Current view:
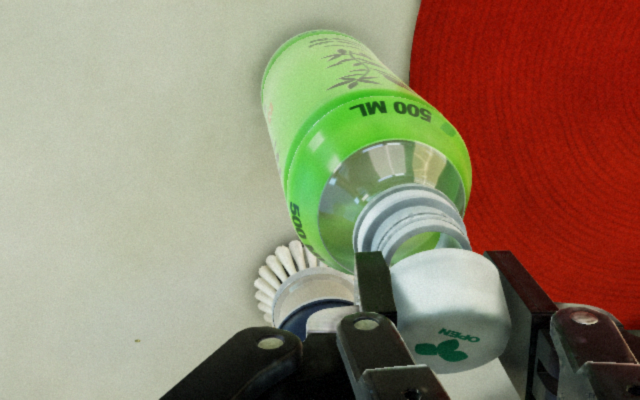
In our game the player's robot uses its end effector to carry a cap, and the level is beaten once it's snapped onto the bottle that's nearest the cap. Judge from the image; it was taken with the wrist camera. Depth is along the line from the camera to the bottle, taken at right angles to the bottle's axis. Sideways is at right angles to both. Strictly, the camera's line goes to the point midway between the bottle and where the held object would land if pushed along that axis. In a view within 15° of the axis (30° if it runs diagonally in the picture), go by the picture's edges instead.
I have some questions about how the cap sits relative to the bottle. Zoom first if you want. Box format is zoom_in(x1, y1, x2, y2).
zoom_in(320, 160, 560, 400)
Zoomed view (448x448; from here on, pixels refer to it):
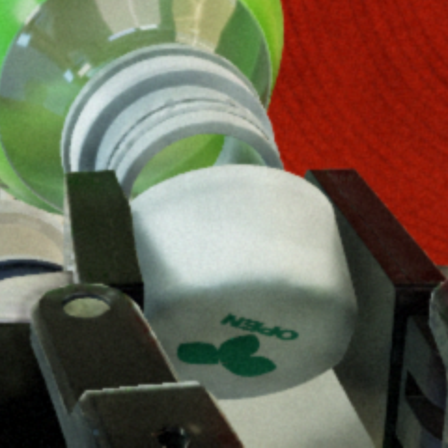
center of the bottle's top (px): (201, 201)
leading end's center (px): (220, 231)
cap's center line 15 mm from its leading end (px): (238, 329)
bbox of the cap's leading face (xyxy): [108, 159, 334, 294]
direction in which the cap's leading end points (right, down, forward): [-0.02, -0.72, 0.69]
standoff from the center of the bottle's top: 12 mm
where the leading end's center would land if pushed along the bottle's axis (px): (195, 190)
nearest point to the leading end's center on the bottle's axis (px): (226, 243)

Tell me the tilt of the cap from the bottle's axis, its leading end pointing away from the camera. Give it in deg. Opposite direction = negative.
-17.6

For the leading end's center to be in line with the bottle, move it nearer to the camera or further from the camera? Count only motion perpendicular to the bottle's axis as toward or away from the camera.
further

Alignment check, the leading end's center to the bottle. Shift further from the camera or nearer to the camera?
further

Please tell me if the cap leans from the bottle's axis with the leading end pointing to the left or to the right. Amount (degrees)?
right, 16.9 deg

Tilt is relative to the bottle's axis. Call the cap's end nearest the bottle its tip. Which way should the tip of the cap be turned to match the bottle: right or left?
Left
